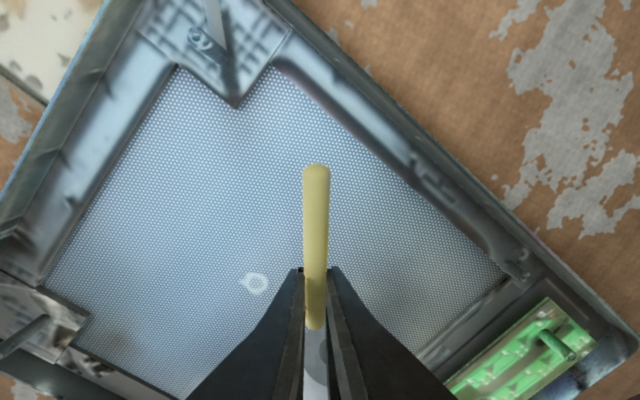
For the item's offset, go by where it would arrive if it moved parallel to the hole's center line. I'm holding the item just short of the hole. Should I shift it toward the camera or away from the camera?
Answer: I should shift it away from the camera.

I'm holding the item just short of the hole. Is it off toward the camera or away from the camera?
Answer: It's off toward the camera.

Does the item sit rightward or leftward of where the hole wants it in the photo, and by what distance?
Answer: Leftward, 8.3 mm

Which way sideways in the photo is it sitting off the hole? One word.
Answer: left
